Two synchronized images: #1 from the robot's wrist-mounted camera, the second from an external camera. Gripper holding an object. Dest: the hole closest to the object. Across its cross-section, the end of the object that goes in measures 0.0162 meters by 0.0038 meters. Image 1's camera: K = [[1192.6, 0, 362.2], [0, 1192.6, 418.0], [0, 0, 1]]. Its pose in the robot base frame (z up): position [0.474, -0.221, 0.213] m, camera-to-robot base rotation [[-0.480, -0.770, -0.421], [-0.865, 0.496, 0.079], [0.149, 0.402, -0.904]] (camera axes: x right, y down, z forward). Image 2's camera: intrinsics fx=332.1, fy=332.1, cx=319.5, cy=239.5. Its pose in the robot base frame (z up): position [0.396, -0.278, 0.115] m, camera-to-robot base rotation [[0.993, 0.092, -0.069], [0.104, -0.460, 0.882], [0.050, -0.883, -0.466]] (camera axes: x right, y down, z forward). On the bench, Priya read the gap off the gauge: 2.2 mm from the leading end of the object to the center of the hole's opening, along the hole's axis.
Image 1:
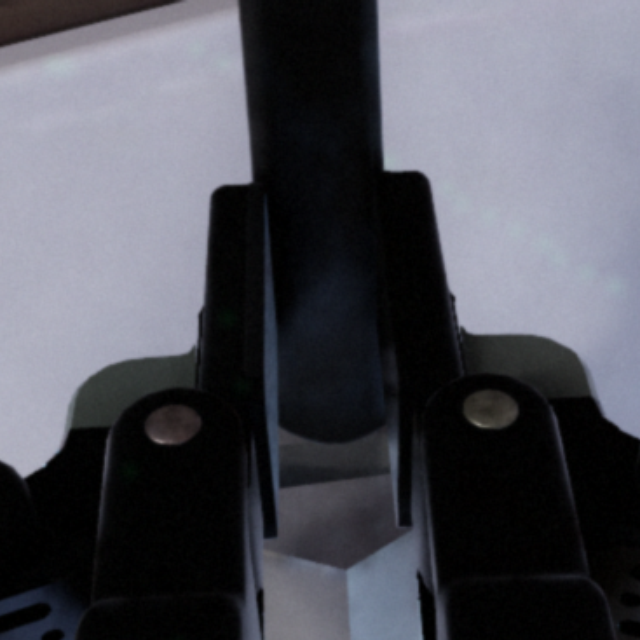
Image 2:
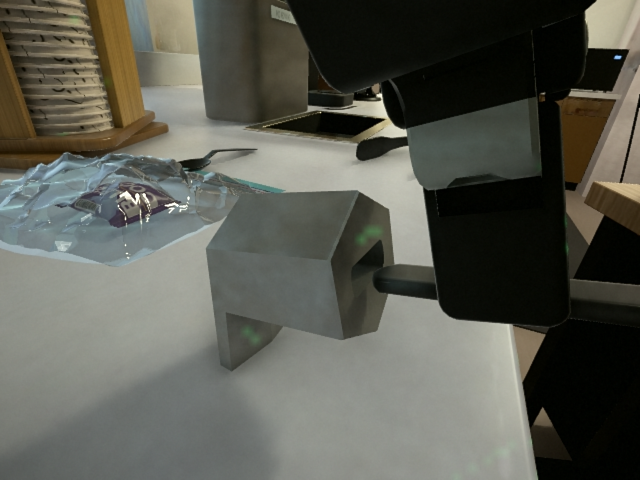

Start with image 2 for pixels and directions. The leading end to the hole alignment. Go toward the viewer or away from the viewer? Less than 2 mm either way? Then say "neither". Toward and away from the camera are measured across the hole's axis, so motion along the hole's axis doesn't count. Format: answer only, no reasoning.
neither
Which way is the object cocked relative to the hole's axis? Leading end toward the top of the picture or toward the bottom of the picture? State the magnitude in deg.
0.3° down
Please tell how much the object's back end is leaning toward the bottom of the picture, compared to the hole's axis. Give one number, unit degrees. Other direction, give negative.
-0.3
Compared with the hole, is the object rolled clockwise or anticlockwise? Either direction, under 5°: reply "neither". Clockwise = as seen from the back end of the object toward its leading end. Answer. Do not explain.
Clockwise
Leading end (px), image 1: [332, 440]
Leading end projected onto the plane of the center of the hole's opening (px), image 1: [333, 452]
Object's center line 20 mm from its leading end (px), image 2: [454, 284]
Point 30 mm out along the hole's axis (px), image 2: [493, 279]
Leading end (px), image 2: [374, 275]
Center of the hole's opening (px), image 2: [369, 266]
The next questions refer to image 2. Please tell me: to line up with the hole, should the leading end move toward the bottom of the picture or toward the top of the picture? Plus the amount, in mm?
2 mm up
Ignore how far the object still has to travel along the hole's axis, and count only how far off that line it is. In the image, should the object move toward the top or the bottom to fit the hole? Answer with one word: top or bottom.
top
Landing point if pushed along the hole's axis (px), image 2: [367, 274]
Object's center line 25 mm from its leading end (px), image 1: [324, 284]
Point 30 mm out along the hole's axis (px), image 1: [310, 272]
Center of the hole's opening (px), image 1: [322, 461]
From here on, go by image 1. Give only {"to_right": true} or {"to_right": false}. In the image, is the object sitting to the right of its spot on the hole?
{"to_right": true}
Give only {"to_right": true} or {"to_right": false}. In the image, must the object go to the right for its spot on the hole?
{"to_right": false}
